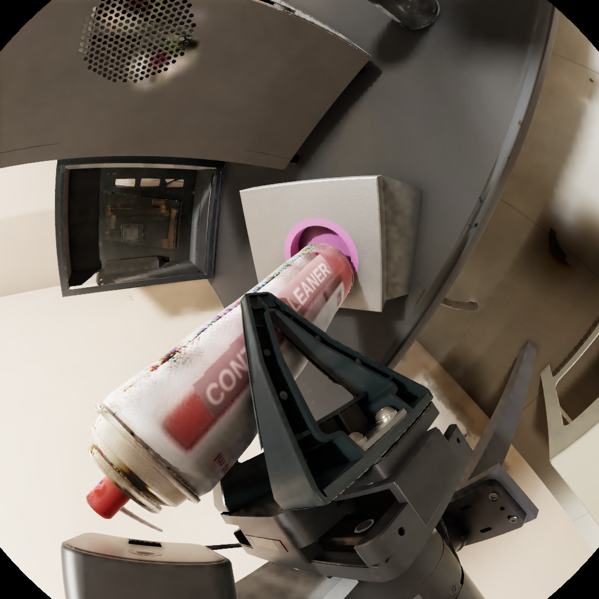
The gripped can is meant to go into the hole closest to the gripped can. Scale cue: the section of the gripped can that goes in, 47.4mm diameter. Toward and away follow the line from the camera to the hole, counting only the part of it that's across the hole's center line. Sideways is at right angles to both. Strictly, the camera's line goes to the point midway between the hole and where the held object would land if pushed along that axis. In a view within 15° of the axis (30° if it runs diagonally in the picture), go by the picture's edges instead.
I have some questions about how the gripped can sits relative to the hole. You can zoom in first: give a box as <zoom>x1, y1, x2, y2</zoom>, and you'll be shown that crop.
<zoom>150, 130, 430, 410</zoom>
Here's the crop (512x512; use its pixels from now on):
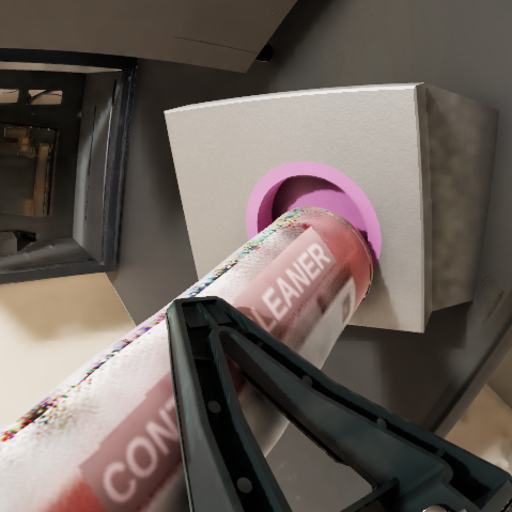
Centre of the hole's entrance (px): x=309, y=234
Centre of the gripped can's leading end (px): x=317, y=262
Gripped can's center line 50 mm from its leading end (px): x=259, y=324
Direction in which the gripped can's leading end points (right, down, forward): [0.44, -0.47, 0.76]
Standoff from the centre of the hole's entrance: 3.4 mm
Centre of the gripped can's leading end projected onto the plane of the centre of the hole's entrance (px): x=321, y=258
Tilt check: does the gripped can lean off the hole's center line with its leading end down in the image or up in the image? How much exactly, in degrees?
0 degrees
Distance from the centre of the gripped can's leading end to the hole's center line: 11.0 mm
